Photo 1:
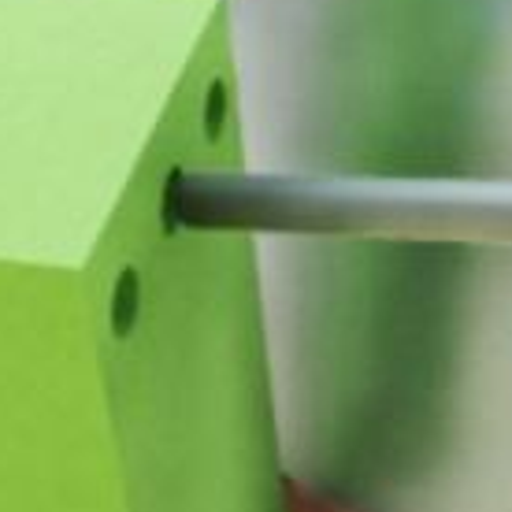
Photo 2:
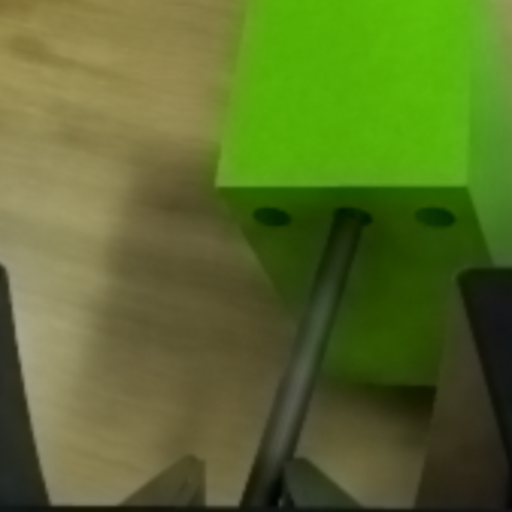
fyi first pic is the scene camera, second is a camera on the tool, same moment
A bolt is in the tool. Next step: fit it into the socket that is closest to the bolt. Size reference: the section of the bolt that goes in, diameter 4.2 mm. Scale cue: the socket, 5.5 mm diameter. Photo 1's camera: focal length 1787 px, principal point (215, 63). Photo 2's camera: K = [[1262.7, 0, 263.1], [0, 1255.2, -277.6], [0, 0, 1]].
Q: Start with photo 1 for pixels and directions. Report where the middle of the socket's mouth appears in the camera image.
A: (173, 201)

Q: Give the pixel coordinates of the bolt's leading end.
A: (180, 200)

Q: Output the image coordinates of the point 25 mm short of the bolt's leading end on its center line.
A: (492, 211)

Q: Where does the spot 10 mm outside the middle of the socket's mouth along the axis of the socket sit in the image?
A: (299, 215)

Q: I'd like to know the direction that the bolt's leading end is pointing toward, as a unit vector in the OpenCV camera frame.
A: [-0.87, 0.01, 0.49]

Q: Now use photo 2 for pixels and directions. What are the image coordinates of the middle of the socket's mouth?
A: (351, 217)

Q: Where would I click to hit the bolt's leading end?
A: (349, 220)

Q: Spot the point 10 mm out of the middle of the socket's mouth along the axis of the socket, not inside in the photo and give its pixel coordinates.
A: (344, 288)

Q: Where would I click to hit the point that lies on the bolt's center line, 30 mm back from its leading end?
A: (282, 430)

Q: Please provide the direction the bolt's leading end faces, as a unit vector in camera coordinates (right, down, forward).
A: [0.32, -0.51, 0.80]

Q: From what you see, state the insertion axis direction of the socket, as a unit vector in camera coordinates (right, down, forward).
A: [0.14, -0.66, 0.73]

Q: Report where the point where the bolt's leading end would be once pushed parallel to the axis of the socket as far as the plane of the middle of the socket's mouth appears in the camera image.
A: (349, 215)

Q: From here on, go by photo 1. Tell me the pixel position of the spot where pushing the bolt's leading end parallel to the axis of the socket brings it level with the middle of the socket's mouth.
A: (171, 199)

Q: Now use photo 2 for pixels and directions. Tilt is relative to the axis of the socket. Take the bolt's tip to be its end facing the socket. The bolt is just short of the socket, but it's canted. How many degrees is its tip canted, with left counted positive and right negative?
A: -10°

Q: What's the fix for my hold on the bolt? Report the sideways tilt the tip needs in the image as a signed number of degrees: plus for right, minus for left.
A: -10°

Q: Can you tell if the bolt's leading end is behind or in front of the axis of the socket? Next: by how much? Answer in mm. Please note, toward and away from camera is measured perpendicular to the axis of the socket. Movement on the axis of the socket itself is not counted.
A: In front, 0.3 mm

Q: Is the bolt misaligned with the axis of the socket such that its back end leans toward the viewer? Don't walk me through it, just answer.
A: Yes

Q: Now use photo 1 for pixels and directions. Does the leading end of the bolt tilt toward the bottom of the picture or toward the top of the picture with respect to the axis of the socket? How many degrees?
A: Down, 4°

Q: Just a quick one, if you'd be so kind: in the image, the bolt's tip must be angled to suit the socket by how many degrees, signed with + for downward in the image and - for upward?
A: -4°
